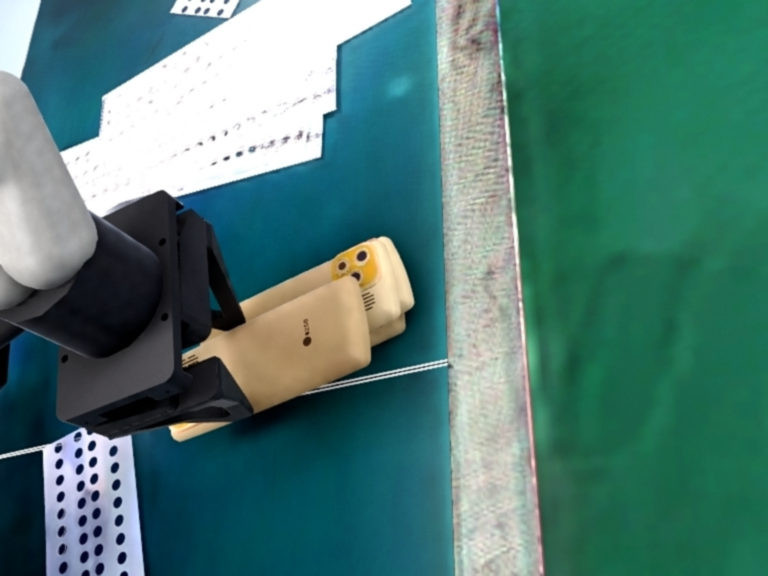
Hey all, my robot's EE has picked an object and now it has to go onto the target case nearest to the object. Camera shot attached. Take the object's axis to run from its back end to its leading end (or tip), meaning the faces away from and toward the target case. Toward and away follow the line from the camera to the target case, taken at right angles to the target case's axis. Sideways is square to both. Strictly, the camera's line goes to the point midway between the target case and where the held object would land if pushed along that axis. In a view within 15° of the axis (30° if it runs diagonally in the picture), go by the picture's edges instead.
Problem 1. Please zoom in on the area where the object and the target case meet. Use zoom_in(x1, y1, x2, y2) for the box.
zoom_in(100, 90, 520, 510)
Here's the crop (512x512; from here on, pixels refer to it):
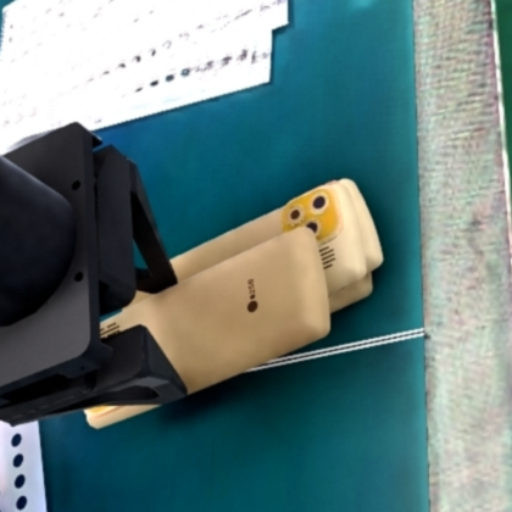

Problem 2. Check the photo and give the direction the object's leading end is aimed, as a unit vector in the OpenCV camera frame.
[0.51, 0.37, 0.78]

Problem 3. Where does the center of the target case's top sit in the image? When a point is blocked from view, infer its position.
[228, 275]

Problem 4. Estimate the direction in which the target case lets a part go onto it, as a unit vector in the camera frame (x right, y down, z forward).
[0.48, 0.39, 0.79]

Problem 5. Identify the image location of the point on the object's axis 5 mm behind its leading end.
[193, 328]

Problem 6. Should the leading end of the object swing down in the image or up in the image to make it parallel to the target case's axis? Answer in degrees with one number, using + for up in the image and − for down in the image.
-1

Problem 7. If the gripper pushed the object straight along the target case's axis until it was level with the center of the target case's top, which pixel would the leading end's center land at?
[210, 337]

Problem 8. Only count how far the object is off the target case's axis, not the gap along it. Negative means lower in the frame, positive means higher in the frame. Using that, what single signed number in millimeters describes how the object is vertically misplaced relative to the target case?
-29.2 mm

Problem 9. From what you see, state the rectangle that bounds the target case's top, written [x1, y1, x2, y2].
[119, 178, 353, 369]

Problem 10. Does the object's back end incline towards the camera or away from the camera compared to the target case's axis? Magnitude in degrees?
1 degree away

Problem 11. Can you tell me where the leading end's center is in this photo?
[200, 332]

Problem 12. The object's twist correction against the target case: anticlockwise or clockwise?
The twist correction is anticlockwise.

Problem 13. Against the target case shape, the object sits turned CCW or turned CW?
CW
